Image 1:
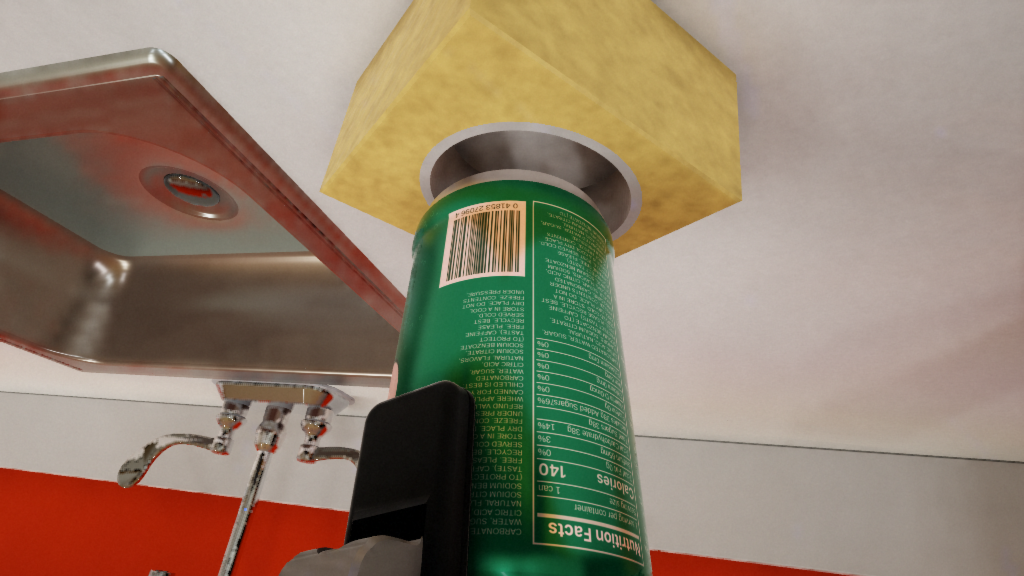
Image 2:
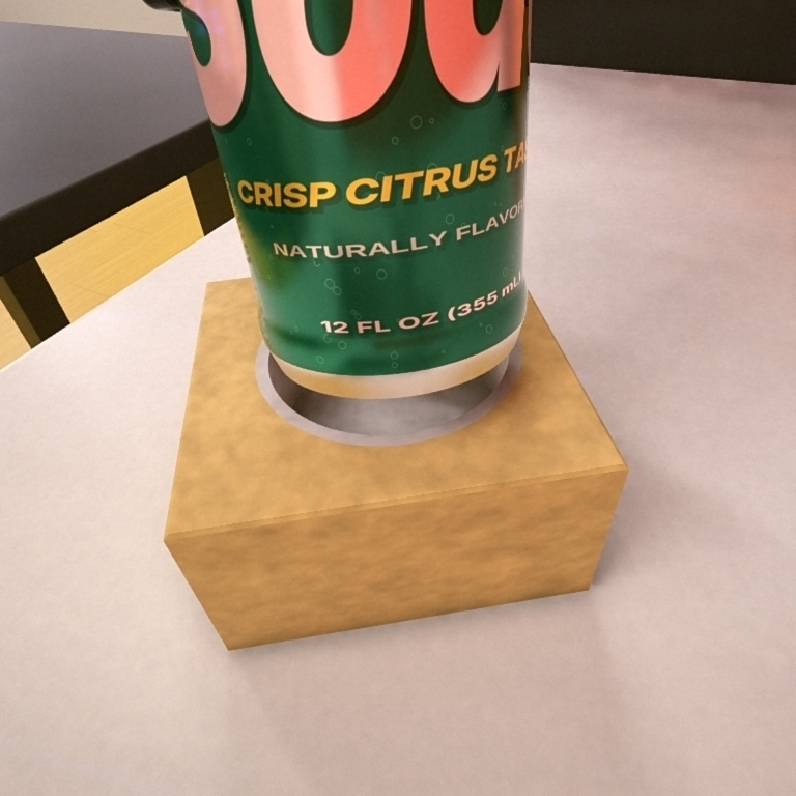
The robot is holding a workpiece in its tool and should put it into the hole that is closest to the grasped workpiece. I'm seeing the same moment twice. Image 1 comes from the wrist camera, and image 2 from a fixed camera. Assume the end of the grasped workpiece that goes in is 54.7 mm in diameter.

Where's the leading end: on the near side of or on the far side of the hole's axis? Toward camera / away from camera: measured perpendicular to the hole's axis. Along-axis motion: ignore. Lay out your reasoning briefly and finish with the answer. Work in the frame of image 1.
Image 1: leading end at (513, 236), hole at (529, 199)
Image 2: leading end at (396, 336), hole at (387, 347)
Let g be the gap along the axis, d the offset away from image 1's camera, and s the offset to the right in image 1
s ≈ -2.7 mm
In image 1 it looks 10.9 mm out along the axis: 0.82 g + 0.57 d + 0.01 s = 10.9
In image 2 it looks 2.1 mm out along the axis: 0.78 g - 0.5 d + 0.37 s = 2.1
Solving: g = 8.5 mm, d = 7.0 mm
Answer: Far side
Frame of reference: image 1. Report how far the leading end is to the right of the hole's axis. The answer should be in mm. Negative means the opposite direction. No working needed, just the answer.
-2.7
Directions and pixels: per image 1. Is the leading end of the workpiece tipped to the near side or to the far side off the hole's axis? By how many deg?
Far side, 11°
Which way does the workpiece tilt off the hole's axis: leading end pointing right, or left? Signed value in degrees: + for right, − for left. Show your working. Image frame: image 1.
Leading end at (513, 236)
50 mm back along its center line: (508, 399)
If it were straight, that would be at (486, 411)
The difference has a component of 19.8 px right
At about 4.21 px/mm, that's 19.8 / 4.21 = 4.7 mm
Its tail end leans asin(4.7 / 50) = 5° that way, so its leading end points left
Answer: -5
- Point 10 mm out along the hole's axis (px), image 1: (524, 230)
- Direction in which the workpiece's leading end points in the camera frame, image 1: [0.03, -0.80, 0.60]
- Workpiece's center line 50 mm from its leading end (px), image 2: (364, 71)
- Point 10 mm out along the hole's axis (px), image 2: (384, 312)
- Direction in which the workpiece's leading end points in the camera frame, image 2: [0.11, 0.85, 0.52]
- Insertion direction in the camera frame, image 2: [0.06, 0.72, 0.69]
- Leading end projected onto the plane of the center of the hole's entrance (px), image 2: (398, 366)
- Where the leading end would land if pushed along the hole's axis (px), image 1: (517, 212)
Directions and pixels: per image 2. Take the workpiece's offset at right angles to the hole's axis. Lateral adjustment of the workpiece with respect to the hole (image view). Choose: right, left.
Left
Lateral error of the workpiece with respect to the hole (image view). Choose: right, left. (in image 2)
Right
